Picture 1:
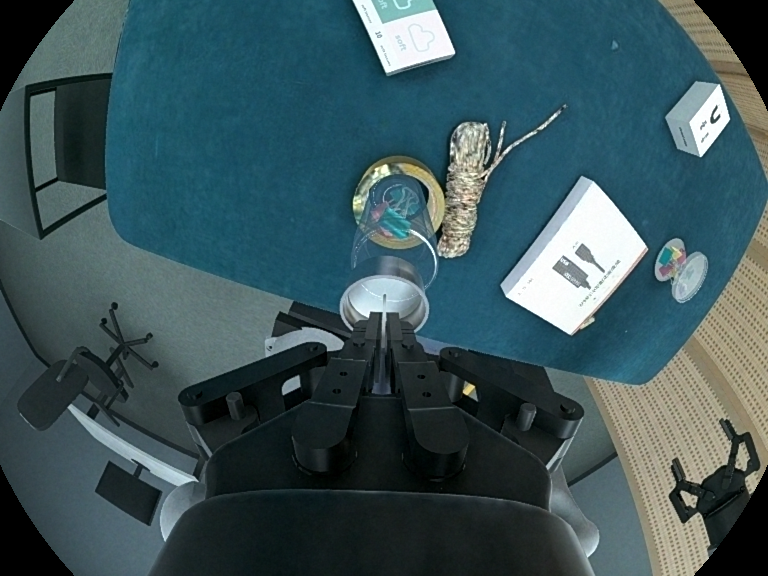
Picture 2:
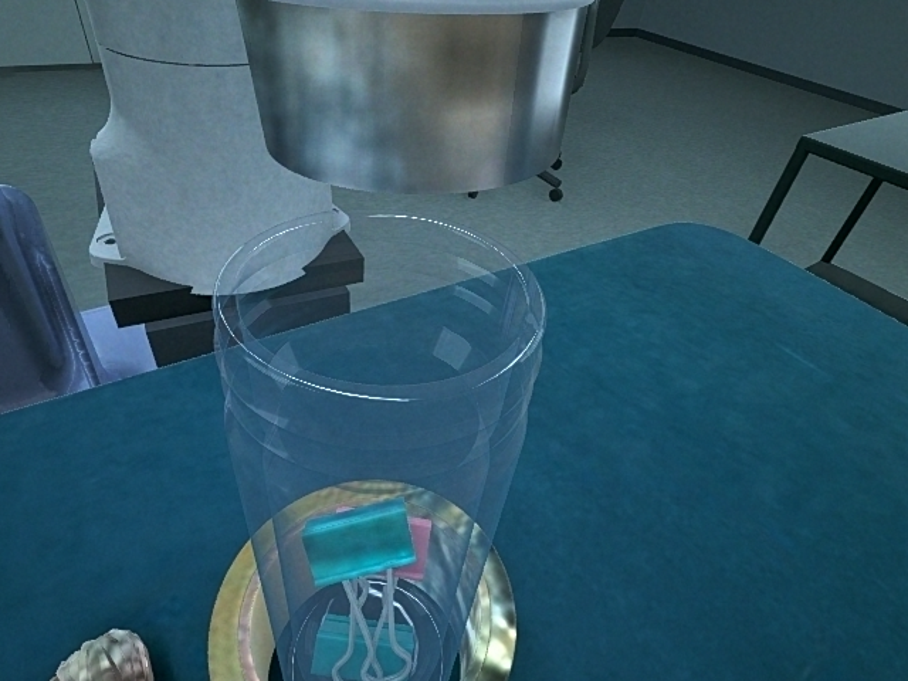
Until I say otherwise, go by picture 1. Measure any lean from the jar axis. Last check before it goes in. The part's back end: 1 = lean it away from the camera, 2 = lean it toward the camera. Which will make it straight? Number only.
2
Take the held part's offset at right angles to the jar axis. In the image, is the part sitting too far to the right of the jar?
No
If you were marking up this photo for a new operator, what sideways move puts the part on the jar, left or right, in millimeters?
Right, 6 mm
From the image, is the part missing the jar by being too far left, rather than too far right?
Yes
